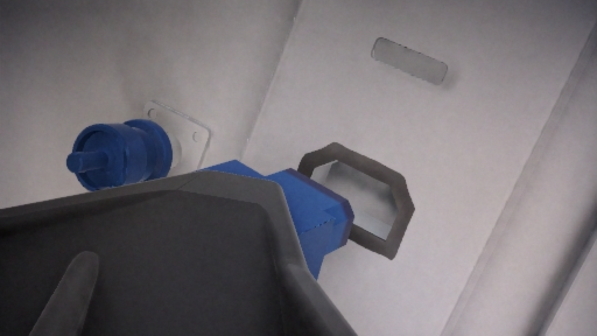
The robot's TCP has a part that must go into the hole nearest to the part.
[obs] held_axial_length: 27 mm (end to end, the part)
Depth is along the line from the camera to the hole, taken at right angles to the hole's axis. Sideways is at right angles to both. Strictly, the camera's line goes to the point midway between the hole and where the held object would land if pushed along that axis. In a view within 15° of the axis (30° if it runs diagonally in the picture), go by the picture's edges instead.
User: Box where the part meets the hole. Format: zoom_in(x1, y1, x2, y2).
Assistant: zoom_in(230, 120, 430, 320)
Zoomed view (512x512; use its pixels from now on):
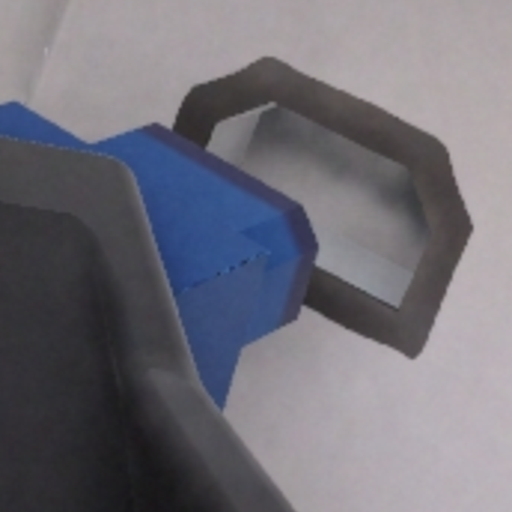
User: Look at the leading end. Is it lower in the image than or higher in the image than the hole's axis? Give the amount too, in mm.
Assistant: 1.6 mm higher
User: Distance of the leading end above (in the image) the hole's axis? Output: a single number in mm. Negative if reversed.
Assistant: 1.6
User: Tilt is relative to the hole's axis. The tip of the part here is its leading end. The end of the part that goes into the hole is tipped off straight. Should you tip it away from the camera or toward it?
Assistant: away
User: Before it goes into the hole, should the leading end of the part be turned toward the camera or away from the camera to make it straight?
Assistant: away
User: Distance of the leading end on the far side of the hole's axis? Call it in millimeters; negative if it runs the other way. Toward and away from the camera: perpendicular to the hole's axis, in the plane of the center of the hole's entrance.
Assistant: 2.4
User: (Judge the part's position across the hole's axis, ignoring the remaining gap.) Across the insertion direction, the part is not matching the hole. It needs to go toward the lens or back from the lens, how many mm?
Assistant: Toward the lens, 2.4 mm.
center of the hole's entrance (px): [312, 195]
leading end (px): [214, 212]
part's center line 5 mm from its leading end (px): [168, 231]
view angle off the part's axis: 41 degrees
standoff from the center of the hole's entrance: 13.4 mm
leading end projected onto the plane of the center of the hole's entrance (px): [276, 187]
